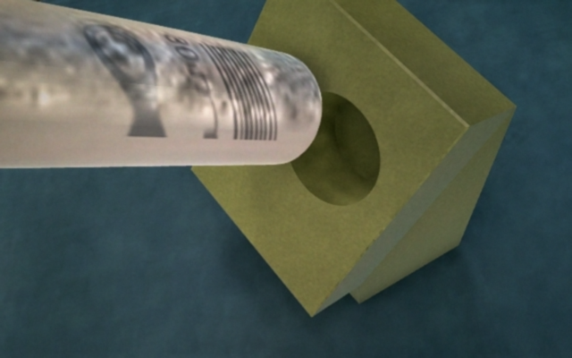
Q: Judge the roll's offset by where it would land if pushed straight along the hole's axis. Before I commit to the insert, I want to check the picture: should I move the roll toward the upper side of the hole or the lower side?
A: Move it toward the lower side in the picture.
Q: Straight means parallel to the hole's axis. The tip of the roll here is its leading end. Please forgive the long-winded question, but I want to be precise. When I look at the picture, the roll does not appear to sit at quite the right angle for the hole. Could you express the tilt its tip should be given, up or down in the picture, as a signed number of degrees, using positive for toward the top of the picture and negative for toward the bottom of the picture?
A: +13°
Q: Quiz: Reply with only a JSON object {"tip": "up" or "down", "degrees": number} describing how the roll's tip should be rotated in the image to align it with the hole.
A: {"tip": "up", "degrees": 13}
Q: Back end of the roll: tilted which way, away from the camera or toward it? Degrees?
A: Toward the camera, 5°
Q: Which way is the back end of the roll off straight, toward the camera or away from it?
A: Toward the camera, by 5°.
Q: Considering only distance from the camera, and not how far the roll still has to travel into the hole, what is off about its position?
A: It is too far from the camera
